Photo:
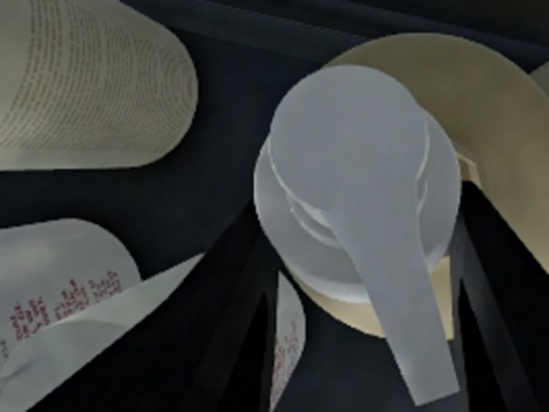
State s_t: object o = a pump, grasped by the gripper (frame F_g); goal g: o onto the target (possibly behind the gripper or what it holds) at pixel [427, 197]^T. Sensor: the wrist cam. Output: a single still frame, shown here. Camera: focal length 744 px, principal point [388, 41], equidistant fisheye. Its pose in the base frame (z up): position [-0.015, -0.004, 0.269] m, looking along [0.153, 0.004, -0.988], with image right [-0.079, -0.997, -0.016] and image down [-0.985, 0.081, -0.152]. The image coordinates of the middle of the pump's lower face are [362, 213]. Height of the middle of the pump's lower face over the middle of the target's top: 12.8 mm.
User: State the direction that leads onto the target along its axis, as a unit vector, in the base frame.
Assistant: [0.00, 0.00, -1.00]
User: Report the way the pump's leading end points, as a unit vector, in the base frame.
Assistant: [-0.29, 0.03, -0.96]
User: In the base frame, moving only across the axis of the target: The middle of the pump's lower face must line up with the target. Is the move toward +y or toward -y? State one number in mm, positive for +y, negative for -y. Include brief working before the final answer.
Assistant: Move to the right ≈ 10.8 mm, along [-0.08, -1.00, 0.00]
Move toward the bottom of the picture ≈ -1.8 mm, along [-1.00, 0.08, 0.00]
y: 10.8 × -1.0 + -1.8 × 0.08 = -10.9 mm
Final answer: -10.9
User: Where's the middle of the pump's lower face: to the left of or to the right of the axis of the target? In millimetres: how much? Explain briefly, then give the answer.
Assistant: Leading end at [362, 213], target at [427, 197]
Gap along the axis ≈ 12.8 mm
Pushed straight on, it lands at [366, 208]
Its miss has a component of 60.7 px to the left
Scale that way ≈ 5.6 px/mm
Offset = 60.7 / 5.6 = 10.8 mm
Final answer: Left, 10.8 mm
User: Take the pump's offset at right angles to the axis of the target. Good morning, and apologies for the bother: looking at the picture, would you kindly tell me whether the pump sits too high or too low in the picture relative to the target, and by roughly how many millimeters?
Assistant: Too low, by 1.8 mm
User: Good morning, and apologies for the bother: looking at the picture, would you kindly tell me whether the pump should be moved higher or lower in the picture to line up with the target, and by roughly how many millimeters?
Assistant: Higher, by 1.8 mm
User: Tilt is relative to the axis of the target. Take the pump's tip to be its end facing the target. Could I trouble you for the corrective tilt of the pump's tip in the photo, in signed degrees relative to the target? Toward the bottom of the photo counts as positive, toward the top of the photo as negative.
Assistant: -17°
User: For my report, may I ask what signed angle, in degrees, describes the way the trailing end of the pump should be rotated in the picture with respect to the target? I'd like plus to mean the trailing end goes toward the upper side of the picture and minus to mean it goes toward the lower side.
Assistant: -17°
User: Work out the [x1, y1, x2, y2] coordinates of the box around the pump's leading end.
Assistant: [273, 128, 453, 302]
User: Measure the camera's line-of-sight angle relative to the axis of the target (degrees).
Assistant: 4 degrees
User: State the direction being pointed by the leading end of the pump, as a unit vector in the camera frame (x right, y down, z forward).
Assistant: [0.01, 0.44, 0.90]
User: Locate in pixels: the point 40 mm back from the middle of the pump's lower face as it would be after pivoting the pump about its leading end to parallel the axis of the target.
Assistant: [344, 242]
